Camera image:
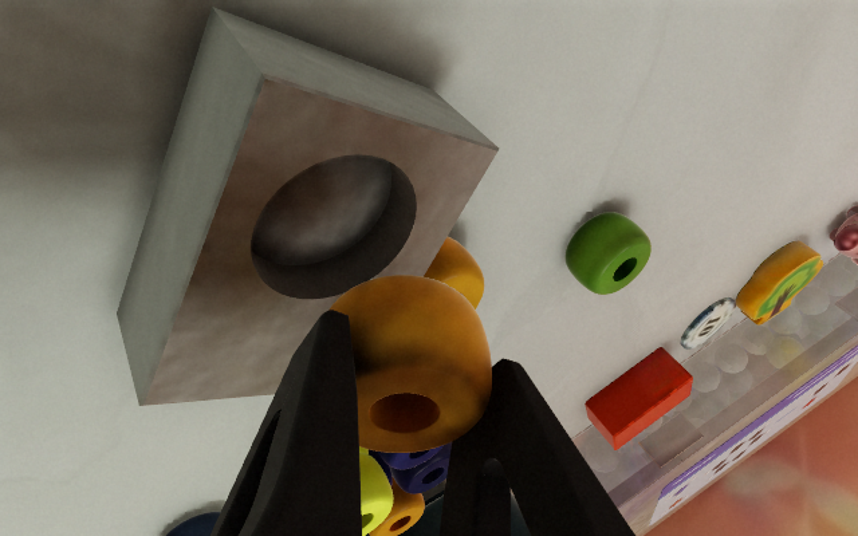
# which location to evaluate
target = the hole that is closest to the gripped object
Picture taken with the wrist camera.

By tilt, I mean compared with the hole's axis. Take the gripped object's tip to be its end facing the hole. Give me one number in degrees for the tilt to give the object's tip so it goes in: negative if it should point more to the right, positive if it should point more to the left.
+24°
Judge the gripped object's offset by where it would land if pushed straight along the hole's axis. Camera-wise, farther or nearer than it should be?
Farther
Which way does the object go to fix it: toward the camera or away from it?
Toward the camera, 5 mm.
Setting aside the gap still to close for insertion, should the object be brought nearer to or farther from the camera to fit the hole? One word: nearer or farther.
nearer
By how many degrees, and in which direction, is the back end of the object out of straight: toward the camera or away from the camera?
12°, toward the camera
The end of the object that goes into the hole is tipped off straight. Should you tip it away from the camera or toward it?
toward
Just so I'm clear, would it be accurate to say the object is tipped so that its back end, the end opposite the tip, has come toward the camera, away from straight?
Yes
